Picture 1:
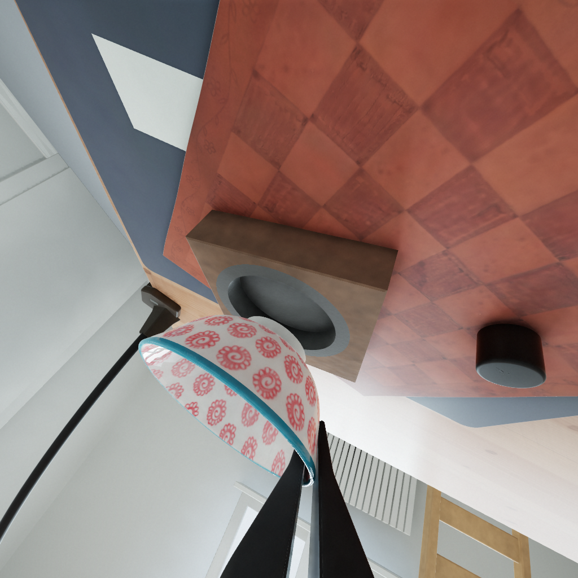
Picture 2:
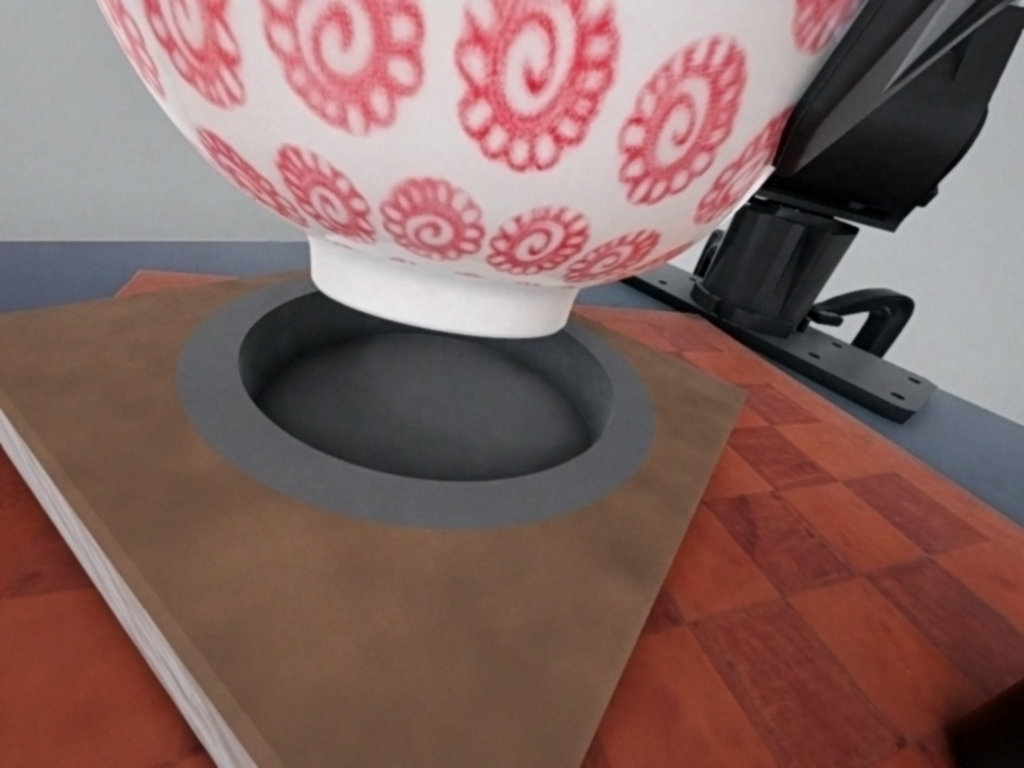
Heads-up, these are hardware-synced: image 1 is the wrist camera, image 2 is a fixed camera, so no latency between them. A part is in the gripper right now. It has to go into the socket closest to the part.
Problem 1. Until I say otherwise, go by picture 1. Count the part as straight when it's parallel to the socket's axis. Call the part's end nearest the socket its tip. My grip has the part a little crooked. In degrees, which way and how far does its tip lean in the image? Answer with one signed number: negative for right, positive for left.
-9°
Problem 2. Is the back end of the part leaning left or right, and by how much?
Left, 9°
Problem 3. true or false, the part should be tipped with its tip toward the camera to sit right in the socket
true
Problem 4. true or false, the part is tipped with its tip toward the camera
false
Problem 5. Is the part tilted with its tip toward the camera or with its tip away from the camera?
It's tilted 6° with its tip away from the camera.
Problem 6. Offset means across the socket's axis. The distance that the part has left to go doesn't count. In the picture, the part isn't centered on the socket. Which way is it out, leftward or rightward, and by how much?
Rightward, 5.5 mm
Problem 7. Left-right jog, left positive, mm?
5.5 mm
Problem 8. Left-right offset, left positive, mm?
-5.5 mm
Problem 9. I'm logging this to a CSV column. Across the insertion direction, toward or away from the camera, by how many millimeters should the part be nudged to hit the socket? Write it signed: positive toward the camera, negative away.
5.1
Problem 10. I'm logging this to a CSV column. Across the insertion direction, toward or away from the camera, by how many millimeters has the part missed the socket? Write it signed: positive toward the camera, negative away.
-5.1
